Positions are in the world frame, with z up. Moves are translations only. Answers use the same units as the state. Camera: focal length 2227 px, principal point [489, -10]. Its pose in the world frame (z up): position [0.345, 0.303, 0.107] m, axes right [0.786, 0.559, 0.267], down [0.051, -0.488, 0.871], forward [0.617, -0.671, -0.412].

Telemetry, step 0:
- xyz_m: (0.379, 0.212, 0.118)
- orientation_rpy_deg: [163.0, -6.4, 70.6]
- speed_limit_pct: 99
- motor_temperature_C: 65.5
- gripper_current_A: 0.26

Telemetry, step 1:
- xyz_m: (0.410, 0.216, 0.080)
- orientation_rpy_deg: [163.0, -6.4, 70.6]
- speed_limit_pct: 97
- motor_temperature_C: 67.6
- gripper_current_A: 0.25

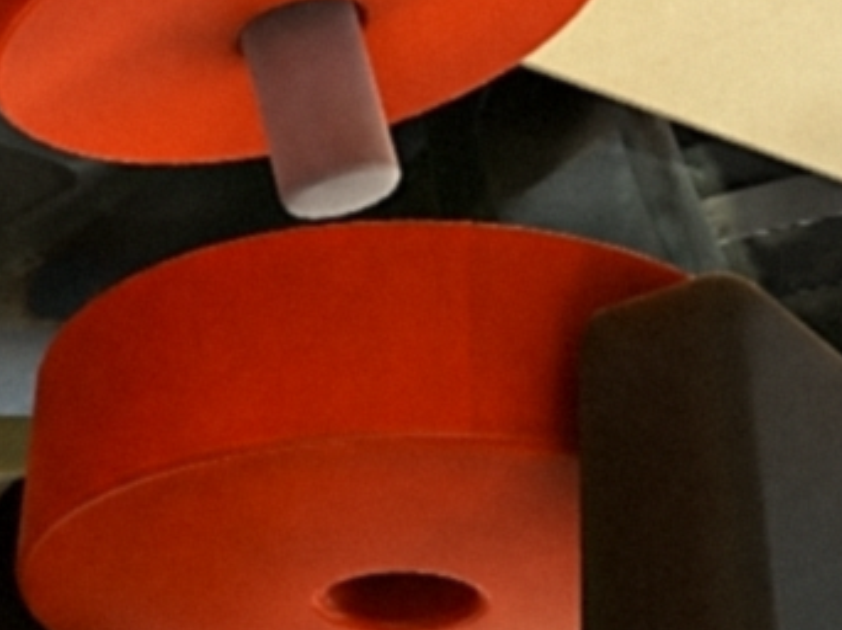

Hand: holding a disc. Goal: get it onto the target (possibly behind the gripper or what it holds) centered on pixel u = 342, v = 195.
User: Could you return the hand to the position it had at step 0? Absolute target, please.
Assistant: (0.379, 0.212, 0.118)

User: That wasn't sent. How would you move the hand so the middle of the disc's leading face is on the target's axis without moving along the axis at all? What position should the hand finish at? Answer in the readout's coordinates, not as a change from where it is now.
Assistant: (0.414, 0.209, 0.080)
